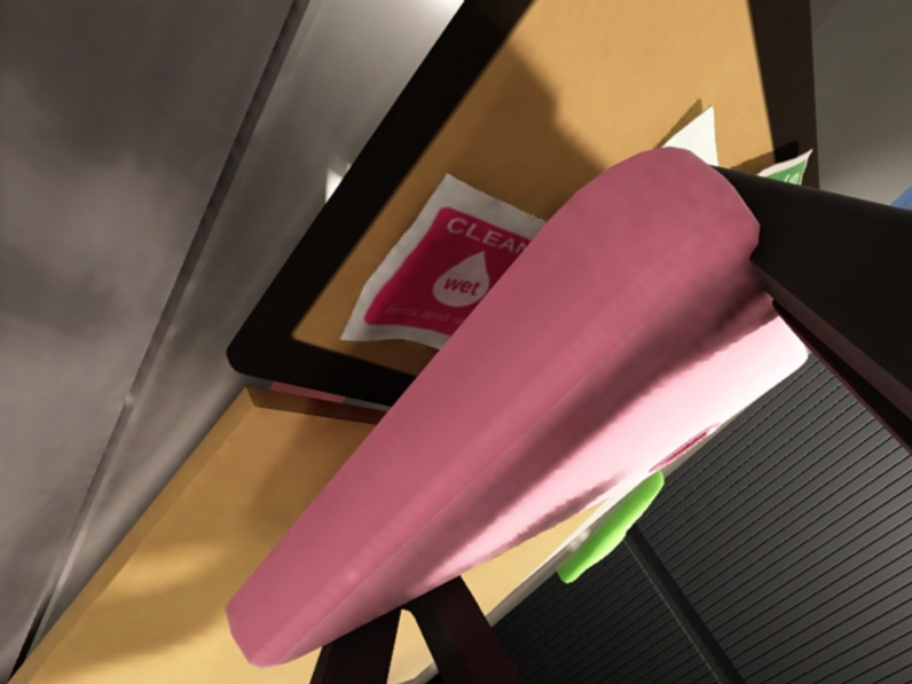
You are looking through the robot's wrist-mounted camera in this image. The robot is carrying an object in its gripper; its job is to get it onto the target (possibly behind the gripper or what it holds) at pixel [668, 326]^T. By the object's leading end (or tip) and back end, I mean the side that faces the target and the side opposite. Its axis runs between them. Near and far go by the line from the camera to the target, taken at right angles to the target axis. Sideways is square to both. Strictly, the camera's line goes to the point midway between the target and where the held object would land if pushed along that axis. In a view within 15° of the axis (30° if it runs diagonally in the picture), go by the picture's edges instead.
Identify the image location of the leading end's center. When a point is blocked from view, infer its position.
(630, 415)

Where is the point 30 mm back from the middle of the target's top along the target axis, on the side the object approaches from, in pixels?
(737, 401)

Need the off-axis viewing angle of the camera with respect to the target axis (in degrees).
63.3

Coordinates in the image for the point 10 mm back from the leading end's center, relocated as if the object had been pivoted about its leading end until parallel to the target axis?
(653, 446)

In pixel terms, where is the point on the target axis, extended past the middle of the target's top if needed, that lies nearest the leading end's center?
(712, 374)

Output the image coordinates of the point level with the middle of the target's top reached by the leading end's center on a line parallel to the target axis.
(587, 361)

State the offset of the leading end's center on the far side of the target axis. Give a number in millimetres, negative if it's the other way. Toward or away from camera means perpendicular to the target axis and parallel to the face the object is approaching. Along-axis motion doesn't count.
-16

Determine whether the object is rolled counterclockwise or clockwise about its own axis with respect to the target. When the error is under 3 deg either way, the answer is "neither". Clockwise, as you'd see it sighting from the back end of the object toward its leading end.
Counterclockwise

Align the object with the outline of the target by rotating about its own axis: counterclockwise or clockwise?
Clockwise

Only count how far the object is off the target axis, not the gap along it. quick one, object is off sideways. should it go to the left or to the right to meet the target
to the right

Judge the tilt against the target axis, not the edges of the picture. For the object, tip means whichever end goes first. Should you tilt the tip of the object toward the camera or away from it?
away

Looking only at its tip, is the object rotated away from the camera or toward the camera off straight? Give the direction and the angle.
Toward the camera, 10.3°
